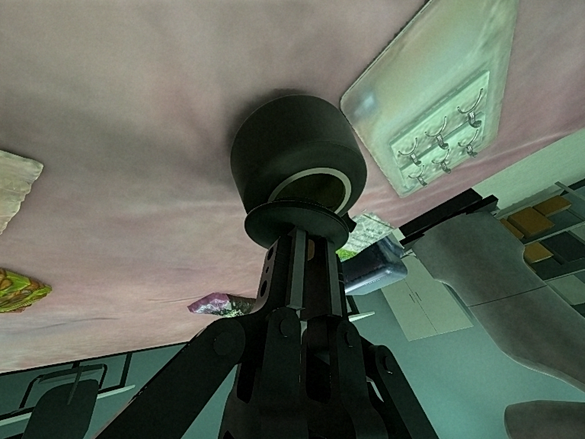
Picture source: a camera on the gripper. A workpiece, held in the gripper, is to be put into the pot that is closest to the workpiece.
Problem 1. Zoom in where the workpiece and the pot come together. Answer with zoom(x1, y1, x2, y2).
zoom(200, 80, 430, 310)
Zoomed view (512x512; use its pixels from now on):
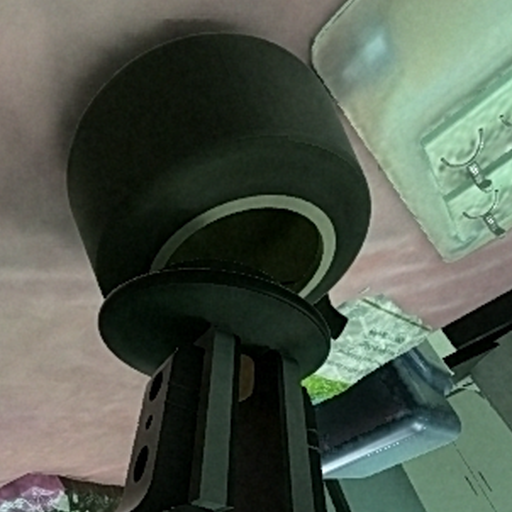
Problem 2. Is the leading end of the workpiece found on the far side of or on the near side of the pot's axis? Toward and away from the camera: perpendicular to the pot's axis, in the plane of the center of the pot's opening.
Near side
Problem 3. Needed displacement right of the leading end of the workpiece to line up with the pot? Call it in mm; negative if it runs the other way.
10.4
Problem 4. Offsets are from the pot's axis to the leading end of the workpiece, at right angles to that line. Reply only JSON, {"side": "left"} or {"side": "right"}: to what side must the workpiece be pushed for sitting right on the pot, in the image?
{"side": "right"}
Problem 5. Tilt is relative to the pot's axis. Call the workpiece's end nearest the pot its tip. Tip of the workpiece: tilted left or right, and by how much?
Right by 21°
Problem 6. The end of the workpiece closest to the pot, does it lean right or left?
It leans right.
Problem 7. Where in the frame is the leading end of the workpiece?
(216, 307)
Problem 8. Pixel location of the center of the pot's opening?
(243, 276)
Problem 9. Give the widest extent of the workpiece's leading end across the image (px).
151
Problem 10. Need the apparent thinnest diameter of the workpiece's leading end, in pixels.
85
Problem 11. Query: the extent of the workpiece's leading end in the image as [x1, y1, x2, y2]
[142, 258, 292, 344]
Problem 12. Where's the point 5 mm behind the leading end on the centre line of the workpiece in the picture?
(214, 322)
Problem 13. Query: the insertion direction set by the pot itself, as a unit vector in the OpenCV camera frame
[-0.24, -0.78, 0.58]
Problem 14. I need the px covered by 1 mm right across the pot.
3.3
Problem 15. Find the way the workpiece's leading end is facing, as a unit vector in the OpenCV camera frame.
[0.12, -0.83, 0.55]
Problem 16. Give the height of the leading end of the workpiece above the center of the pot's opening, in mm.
9.9
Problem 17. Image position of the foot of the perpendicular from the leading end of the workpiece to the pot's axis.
(253, 302)
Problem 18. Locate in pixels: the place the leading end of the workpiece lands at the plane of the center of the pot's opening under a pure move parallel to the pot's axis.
(207, 281)
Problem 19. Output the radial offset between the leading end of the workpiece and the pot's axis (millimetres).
11.0
